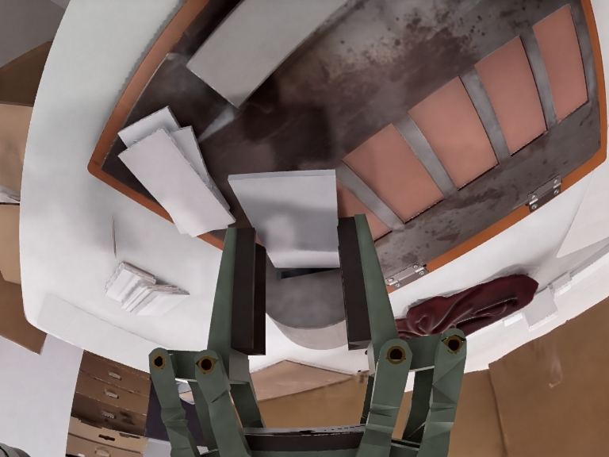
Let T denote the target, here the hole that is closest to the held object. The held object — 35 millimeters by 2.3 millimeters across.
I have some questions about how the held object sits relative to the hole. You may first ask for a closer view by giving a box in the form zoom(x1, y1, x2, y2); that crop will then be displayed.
zoom(260, 100, 460, 300)
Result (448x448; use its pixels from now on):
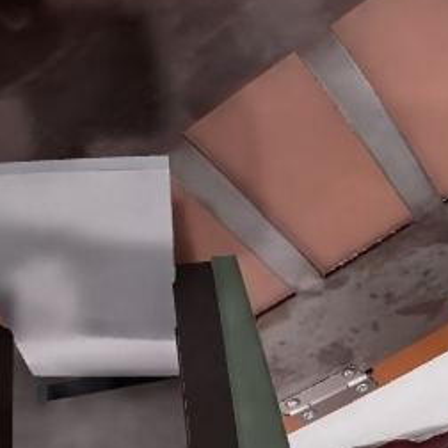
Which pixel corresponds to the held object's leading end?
(105, 371)
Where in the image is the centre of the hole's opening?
(120, 379)
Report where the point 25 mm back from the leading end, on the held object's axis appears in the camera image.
(91, 325)
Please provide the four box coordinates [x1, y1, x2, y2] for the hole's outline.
[46, 357, 197, 401]
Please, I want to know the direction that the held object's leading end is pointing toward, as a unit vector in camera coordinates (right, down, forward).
[0.12, 0.49, 0.86]
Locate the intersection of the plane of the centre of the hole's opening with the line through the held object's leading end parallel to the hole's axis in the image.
(110, 383)
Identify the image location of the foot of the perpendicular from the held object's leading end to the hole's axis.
(115, 368)
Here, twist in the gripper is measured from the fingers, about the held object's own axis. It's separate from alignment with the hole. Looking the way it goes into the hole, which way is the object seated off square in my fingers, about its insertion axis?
Clockwise
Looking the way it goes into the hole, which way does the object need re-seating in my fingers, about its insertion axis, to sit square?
Counterclockwise
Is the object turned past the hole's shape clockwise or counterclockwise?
clockwise
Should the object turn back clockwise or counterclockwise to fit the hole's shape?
counterclockwise
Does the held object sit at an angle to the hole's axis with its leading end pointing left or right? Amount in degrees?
2 degrees left
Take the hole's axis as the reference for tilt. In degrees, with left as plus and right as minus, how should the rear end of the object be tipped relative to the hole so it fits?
+2°
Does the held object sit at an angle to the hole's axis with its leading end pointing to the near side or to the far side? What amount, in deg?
13 degrees to the far side
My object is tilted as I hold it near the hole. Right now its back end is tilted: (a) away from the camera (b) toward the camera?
b
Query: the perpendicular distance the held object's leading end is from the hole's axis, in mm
2.6
